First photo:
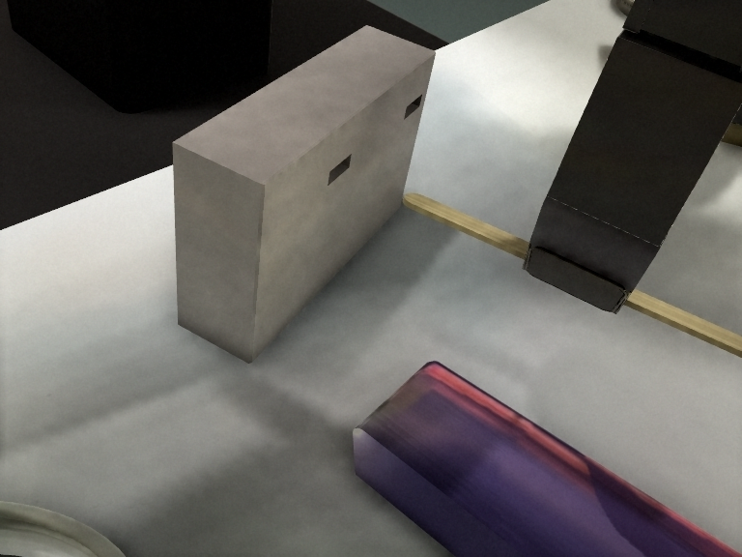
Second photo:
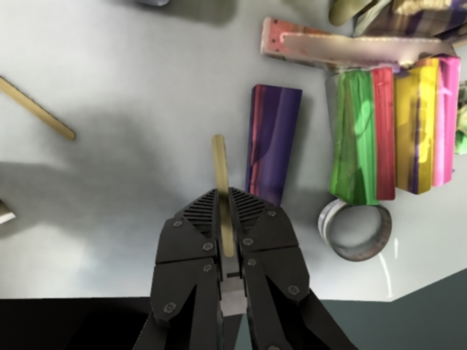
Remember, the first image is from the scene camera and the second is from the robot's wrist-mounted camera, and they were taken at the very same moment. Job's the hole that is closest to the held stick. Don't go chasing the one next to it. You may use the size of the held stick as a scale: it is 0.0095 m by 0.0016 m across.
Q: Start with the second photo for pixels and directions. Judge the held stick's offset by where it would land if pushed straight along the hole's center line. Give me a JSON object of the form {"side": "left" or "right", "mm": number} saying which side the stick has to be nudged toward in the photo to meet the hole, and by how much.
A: {"side": "right", "mm": 1.6}
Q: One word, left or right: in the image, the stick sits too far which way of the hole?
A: left
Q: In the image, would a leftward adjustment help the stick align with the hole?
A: No
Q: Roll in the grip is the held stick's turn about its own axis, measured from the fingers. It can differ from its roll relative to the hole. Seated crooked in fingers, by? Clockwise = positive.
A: +14°
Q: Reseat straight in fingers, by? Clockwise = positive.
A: -14°
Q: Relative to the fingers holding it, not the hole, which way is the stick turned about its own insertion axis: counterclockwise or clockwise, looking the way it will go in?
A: Clockwise
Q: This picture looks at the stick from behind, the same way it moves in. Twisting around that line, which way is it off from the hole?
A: Clockwise.
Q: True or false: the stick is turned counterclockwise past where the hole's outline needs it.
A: False
